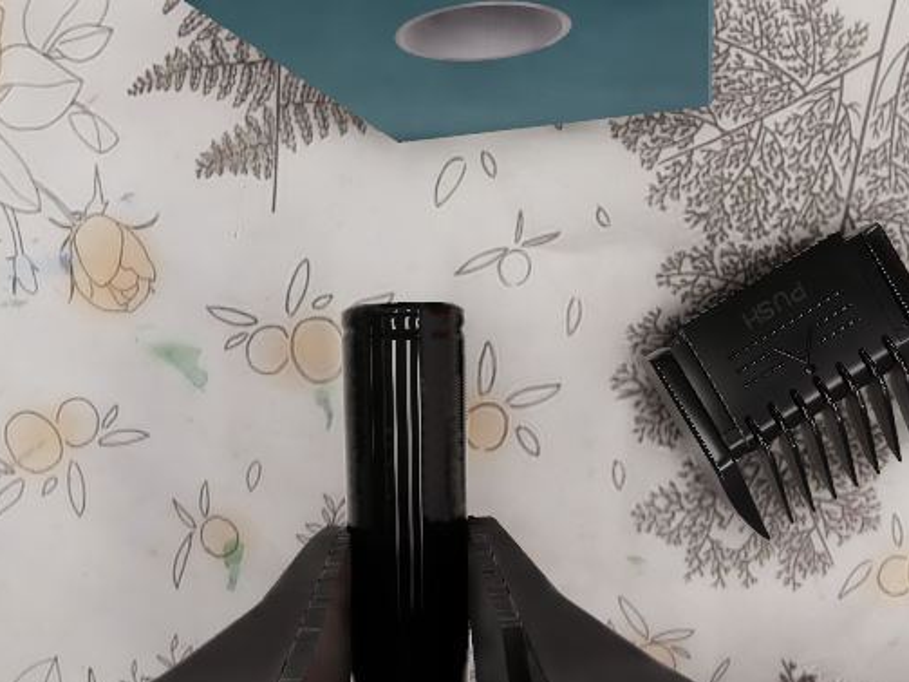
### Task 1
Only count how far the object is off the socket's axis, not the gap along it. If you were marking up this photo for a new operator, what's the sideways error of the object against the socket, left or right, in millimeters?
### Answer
Left, 12.2 mm
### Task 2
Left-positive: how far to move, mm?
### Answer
-12.2 mm
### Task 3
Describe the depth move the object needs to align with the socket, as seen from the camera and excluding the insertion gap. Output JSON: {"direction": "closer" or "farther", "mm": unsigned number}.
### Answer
{"direction": "closer", "mm": 9.2}
